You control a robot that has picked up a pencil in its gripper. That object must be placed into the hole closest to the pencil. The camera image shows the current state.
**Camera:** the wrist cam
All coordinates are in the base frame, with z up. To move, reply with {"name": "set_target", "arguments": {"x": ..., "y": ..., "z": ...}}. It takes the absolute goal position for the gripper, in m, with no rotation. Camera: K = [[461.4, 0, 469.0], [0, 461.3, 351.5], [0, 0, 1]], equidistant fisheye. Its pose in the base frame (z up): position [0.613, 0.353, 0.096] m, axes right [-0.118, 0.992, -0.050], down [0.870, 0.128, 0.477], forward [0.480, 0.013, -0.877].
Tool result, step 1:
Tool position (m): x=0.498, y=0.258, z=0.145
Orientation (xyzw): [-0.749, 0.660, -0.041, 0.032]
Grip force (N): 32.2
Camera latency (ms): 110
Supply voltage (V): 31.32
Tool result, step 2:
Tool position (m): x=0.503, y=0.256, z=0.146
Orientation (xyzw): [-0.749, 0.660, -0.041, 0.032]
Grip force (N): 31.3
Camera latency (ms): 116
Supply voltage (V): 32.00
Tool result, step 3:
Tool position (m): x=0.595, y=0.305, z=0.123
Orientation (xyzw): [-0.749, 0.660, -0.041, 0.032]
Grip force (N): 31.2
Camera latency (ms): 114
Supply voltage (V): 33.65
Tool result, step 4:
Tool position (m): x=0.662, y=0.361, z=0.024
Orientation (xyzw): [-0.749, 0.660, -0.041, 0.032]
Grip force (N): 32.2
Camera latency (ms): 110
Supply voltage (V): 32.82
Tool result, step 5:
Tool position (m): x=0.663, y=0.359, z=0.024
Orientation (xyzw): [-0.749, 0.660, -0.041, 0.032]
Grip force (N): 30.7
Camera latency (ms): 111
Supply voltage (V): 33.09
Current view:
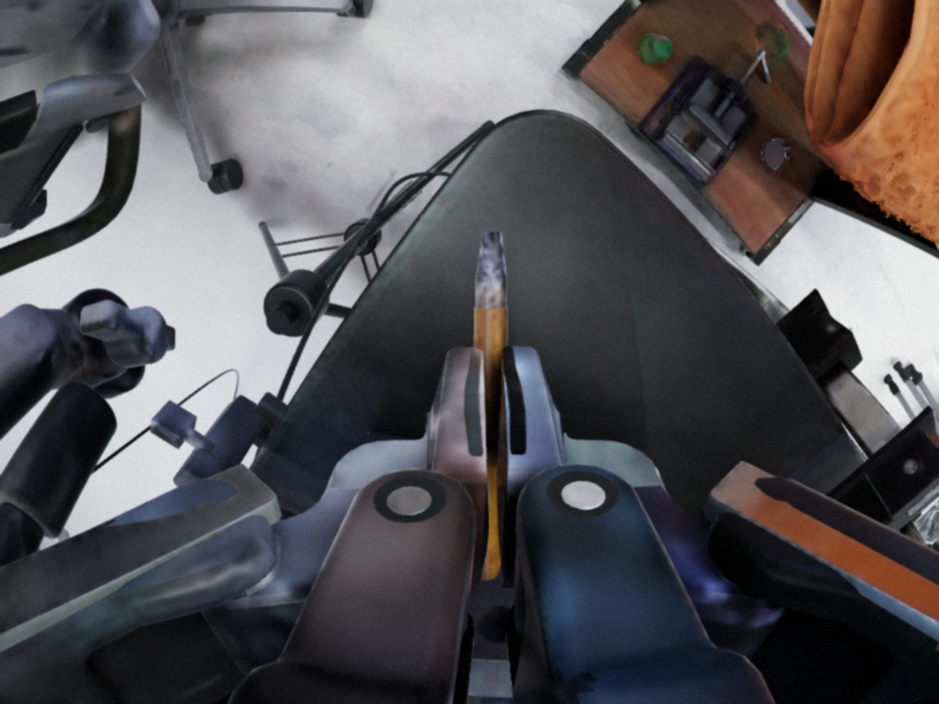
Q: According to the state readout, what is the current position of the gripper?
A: x=0.663, y=0.359, z=0.024
